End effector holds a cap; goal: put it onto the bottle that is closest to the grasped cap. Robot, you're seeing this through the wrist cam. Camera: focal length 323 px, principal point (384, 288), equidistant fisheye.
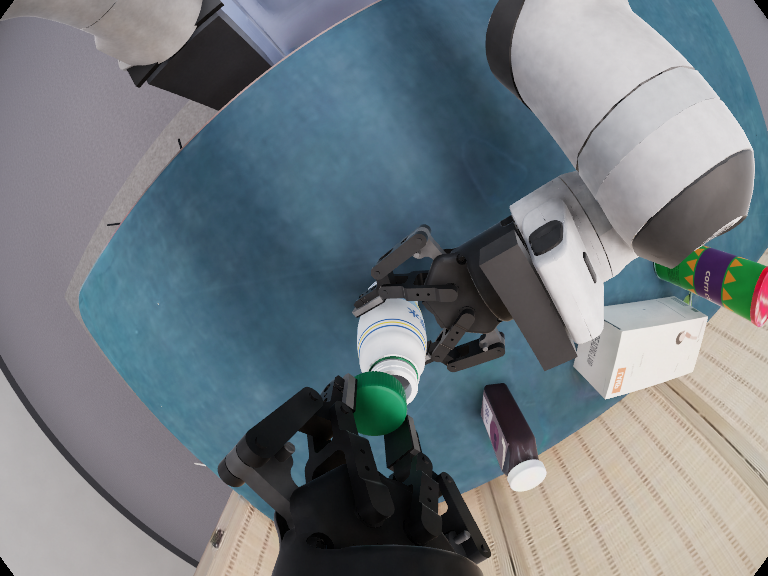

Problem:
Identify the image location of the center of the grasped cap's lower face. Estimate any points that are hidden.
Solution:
(374, 397)
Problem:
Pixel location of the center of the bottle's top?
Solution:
(393, 390)
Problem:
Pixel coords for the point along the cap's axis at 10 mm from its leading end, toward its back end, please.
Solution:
(374, 406)
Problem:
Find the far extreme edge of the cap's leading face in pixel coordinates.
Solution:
(374, 421)
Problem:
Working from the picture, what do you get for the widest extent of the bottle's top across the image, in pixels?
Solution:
49
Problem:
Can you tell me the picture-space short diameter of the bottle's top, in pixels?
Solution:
39
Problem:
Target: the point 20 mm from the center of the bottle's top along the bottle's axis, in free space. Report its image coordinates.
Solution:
(393, 407)
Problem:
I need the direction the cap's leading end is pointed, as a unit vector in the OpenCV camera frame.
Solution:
[-0.03, -0.26, 0.97]
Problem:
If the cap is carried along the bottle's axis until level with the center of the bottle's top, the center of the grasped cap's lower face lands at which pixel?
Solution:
(374, 387)
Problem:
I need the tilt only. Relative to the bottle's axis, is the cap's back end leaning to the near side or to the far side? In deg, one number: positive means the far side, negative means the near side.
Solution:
-2
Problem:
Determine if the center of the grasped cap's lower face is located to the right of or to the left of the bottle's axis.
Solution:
left
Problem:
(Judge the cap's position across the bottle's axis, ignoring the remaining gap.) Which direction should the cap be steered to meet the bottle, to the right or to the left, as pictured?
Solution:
It should be steered to the right.
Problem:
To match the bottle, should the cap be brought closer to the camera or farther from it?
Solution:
Farther
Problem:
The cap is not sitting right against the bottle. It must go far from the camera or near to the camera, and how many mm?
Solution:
Far from the camera, by 2 mm.
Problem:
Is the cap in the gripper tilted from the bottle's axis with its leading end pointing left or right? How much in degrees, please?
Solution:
2 degrees left
